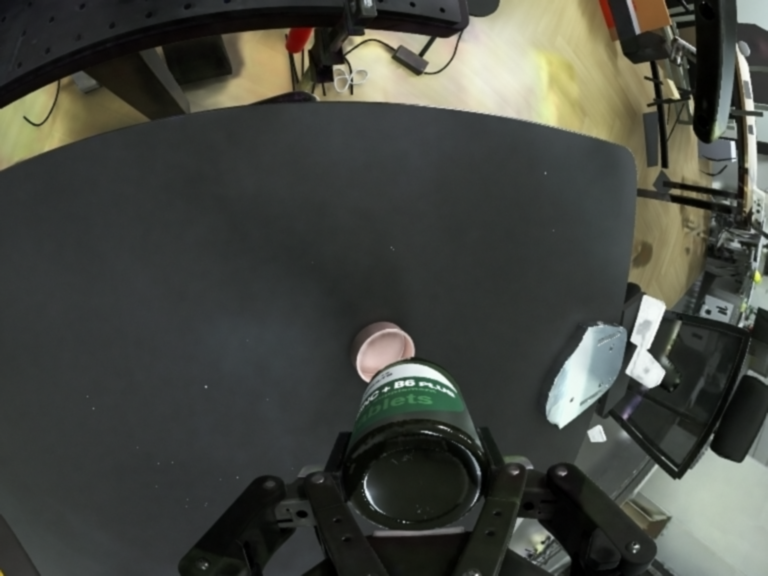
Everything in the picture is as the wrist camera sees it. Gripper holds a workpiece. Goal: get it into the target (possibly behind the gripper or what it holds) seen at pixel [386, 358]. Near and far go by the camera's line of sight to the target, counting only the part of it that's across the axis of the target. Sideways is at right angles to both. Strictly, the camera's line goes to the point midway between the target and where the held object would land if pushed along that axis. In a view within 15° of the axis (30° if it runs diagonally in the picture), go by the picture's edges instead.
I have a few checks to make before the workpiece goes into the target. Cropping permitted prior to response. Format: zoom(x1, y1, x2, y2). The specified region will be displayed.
zoom(280, 230, 600, 550)
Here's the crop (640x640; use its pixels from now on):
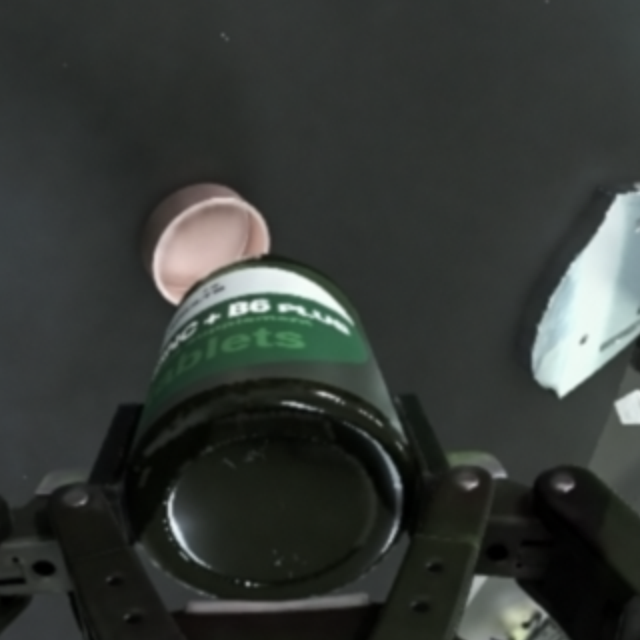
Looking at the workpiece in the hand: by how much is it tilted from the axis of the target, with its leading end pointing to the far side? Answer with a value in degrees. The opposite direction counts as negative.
25
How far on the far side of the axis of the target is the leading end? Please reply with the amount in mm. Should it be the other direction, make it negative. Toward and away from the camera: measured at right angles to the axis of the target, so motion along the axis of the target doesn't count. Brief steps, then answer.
Leading end at [263, 315], target at [213, 256]
Gap along the axis ≈ 47.3 mm
Pushed straight in, it lands at [212, 256]
Its miss has a component of 0.8 px to the near side
Scale that way ≈ 1.89 px/mm
Offset = 0.8 / 1.89 = 0.4 mm
So: -0.4
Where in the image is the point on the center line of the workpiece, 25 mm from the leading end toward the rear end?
[264, 344]
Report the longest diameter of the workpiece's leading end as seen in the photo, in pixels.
131
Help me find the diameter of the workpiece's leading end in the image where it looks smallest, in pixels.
119
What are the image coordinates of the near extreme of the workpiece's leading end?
[227, 263]
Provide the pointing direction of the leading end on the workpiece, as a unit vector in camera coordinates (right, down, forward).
[0.06, -0.10, 0.99]
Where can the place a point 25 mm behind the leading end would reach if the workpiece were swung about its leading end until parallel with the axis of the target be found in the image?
[296, 353]
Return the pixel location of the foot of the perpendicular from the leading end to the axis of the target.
[264, 315]
